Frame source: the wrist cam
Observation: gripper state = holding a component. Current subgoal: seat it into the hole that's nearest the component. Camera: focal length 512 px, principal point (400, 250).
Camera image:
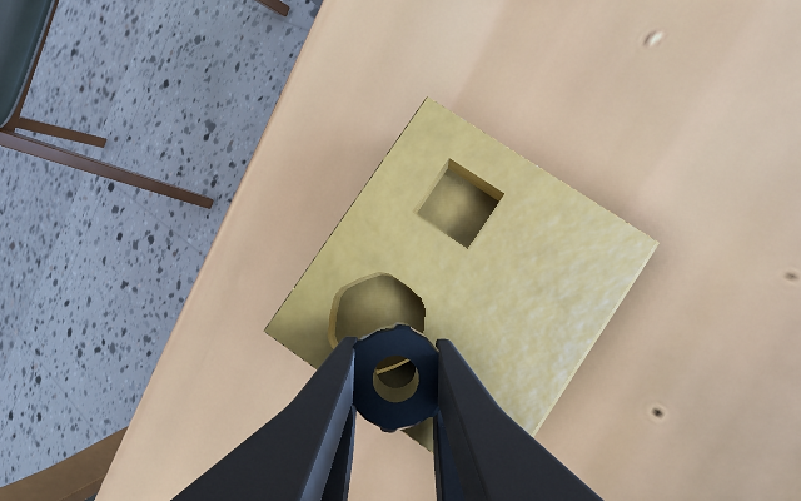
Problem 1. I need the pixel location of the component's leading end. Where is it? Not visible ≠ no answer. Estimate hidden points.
(395, 367)
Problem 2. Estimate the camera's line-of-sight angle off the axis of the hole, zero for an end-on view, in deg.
6
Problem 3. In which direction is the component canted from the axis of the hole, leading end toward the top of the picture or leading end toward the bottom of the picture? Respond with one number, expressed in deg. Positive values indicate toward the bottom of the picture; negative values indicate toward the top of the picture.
-2
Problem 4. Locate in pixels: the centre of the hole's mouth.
(376, 322)
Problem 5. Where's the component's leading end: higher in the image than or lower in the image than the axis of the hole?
lower
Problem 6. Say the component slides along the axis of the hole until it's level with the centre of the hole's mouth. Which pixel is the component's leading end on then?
(396, 366)
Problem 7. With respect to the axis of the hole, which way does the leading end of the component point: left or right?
left
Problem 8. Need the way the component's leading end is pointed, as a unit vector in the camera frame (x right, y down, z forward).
[-0.01, 0.08, 1.00]
